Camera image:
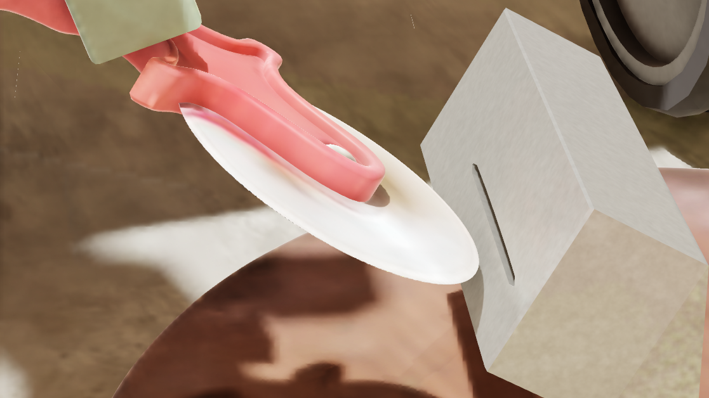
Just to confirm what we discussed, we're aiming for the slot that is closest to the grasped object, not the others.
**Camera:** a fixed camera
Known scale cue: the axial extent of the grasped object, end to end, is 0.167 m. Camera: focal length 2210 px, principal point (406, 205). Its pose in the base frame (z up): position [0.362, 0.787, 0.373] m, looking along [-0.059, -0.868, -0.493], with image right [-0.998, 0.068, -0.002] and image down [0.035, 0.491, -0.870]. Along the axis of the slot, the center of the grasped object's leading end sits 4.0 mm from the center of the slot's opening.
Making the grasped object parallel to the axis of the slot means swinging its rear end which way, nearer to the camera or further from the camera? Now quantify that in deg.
1 deg nearer
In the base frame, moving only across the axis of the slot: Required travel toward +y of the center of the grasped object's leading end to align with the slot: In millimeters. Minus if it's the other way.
-13
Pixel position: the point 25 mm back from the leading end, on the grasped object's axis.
(375, 197)
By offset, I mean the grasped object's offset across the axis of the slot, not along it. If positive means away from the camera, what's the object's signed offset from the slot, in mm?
-11 mm
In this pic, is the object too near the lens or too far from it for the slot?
Too near
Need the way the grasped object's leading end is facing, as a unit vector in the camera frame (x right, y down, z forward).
[0.84, 0.46, 0.28]
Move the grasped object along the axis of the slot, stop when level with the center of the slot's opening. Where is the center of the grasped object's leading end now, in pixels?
(493, 261)
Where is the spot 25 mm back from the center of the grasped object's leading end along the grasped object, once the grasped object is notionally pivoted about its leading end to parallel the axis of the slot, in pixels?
(373, 203)
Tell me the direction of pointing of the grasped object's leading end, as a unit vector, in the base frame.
[-0.84, 0.04, -0.54]
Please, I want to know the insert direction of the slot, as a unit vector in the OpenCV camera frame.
[0.86, 0.42, 0.30]
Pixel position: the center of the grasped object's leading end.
(477, 253)
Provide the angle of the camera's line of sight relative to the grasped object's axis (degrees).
72
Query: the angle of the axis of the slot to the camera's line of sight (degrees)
70
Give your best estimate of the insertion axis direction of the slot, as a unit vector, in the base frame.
[-0.86, 0.00, -0.51]
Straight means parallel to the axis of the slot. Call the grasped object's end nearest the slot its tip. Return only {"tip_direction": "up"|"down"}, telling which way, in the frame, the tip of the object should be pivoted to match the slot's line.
{"tip_direction": "up"}
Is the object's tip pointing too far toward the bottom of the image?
Yes
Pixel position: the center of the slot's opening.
(492, 220)
